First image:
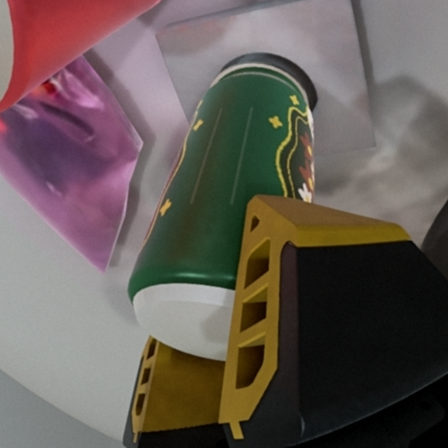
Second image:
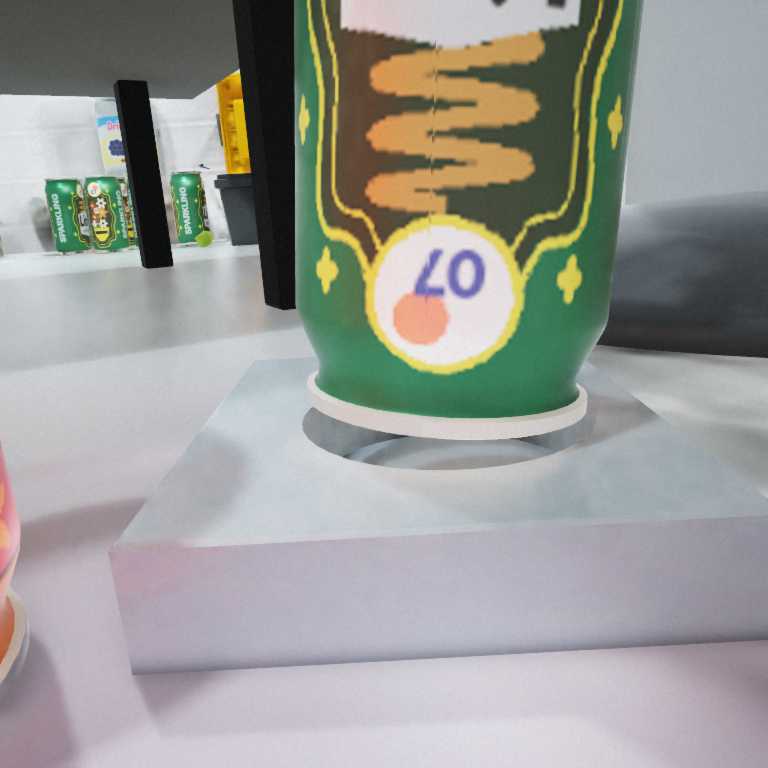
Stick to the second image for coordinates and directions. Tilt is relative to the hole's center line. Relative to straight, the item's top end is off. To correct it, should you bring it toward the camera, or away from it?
toward

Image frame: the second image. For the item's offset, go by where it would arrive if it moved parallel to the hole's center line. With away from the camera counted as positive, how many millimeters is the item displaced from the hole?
-3 mm

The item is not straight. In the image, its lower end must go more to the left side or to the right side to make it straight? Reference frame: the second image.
right

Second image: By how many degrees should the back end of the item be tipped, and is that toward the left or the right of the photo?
5°, toward the left.

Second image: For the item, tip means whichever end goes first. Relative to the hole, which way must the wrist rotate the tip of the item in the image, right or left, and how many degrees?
Right, 5 degrees
